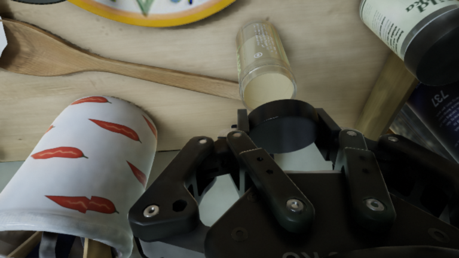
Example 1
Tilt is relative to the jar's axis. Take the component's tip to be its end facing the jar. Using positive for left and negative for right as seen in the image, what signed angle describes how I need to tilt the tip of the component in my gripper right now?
3°

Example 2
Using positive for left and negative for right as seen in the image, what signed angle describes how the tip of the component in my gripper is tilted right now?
-3°

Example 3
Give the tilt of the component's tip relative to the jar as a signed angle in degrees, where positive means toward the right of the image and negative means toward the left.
+3°

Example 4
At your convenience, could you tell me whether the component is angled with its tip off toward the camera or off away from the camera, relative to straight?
Toward

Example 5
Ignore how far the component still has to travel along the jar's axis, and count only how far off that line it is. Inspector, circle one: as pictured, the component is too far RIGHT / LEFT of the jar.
Right
